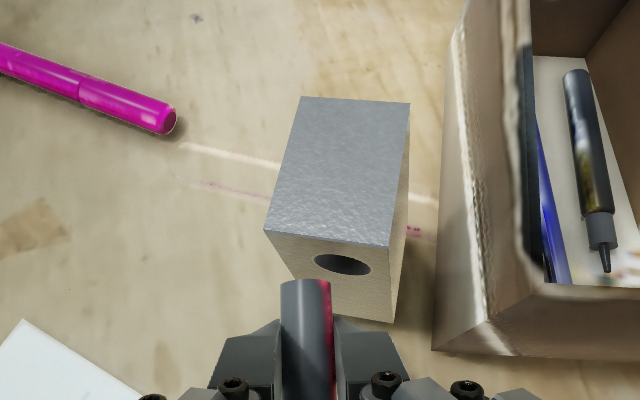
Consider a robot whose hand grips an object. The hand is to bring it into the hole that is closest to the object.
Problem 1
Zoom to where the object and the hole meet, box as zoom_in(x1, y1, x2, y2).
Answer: zoom_in(230, 140, 470, 380)
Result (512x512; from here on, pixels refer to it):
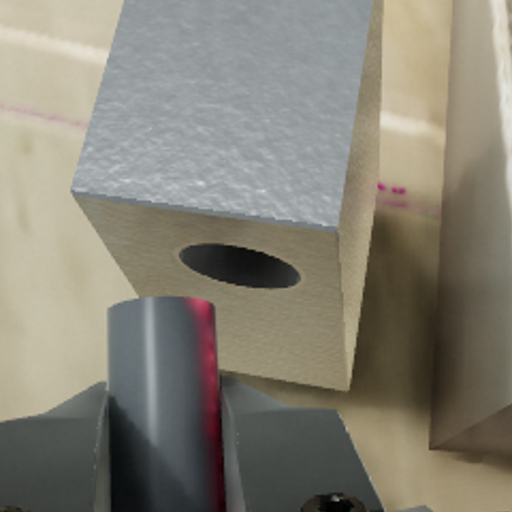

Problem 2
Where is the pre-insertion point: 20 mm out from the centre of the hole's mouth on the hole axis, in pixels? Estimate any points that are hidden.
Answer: (212, 403)

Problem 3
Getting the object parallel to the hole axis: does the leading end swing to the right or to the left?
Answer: right

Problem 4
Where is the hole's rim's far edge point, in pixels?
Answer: (233, 284)

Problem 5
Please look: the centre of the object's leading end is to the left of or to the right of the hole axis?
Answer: left

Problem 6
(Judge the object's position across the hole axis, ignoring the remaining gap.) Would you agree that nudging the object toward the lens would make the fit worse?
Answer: Yes

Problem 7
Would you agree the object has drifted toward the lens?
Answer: Yes

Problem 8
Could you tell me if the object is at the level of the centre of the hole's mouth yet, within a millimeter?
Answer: no

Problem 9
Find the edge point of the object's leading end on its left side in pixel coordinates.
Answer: (105, 312)

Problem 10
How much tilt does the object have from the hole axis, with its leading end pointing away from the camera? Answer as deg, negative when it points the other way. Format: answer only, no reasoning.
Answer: -1

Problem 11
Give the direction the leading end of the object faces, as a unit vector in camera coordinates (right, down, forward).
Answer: [-0.04, -0.91, 0.41]

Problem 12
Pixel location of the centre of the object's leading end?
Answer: (160, 310)

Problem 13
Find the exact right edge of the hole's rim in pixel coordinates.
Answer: (300, 280)

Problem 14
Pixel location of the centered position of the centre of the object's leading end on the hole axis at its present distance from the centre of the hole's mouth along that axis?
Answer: (227, 329)

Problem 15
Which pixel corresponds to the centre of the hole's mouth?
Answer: (239, 267)

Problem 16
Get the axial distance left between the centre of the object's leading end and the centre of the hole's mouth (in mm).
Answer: 9.4 mm

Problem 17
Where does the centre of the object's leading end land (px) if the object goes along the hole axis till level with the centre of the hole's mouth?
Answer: (175, 247)

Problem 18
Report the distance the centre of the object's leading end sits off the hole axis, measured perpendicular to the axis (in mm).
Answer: 10.1 mm
